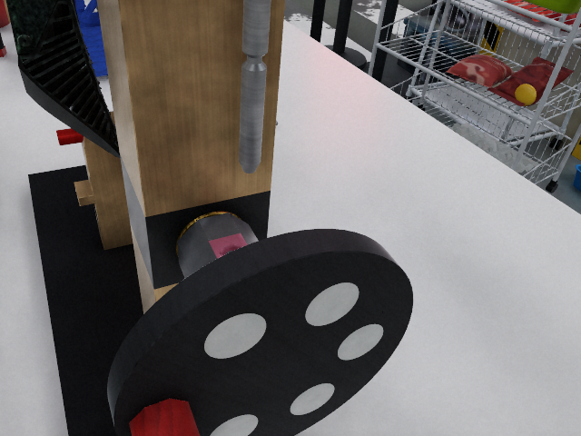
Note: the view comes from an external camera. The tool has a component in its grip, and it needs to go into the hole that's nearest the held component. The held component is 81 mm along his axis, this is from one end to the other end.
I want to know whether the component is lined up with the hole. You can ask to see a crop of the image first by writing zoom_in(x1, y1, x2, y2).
zoom_in(140, 30, 400, 290)
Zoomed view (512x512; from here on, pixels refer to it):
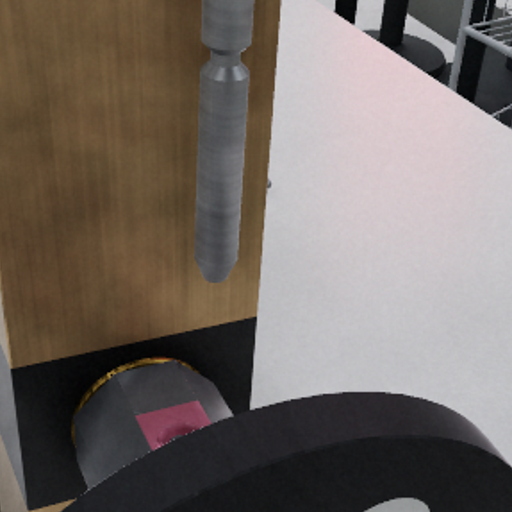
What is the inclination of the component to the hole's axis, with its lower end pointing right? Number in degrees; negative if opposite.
0
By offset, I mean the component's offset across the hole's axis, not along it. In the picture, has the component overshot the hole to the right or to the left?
It has overshot to the right.
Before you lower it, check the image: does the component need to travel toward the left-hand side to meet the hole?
Yes
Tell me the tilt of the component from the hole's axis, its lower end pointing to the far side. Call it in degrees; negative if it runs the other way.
1
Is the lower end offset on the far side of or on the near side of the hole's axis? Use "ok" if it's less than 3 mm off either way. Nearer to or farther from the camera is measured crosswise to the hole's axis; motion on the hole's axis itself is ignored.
ok
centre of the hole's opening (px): (184,440)
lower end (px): (214,277)
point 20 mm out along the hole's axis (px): (186,341)
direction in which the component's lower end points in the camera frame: [-0.09, 0.76, 0.64]
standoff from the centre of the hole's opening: 31 mm
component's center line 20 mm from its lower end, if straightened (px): (220,148)
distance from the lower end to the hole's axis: 4 mm
